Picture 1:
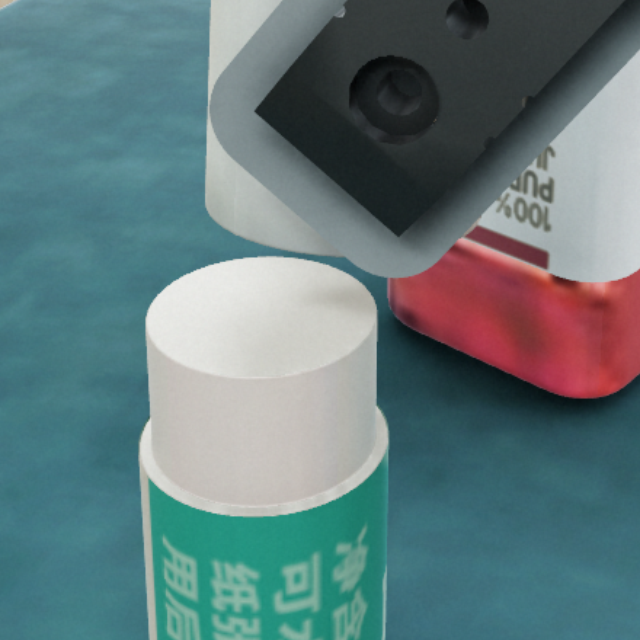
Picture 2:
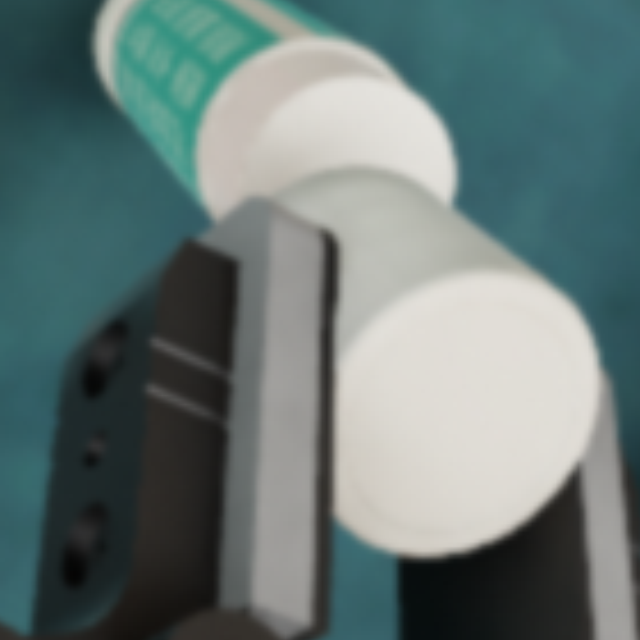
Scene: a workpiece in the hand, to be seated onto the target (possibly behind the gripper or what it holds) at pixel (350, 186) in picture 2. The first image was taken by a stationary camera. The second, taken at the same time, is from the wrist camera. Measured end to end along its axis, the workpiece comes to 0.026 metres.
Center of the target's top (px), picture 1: [262, 311]
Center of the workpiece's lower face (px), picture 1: [344, 205]
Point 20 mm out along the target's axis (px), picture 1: [257, 119]
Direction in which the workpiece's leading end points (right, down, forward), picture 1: [-0.07, 0.97, 0.23]
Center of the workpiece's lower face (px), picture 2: [340, 296]
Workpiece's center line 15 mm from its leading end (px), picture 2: [407, 364]
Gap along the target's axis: 12.4 mm
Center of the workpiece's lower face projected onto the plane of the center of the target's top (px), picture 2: [303, 258]
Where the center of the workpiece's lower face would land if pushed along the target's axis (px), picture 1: [345, 322]
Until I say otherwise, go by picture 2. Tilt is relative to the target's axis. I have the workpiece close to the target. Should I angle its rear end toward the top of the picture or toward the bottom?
Top
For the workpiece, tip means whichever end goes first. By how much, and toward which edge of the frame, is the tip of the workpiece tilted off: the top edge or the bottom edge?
5° toward the top edge
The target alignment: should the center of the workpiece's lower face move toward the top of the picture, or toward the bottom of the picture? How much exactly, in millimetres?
6.7 mm up
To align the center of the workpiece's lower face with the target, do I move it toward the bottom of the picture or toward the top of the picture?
Up
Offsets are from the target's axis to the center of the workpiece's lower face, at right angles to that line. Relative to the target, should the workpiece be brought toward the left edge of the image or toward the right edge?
It should be brought toward the right edge.
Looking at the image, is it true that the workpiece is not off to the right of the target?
Yes
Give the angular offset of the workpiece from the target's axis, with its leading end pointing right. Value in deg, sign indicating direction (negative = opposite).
-5
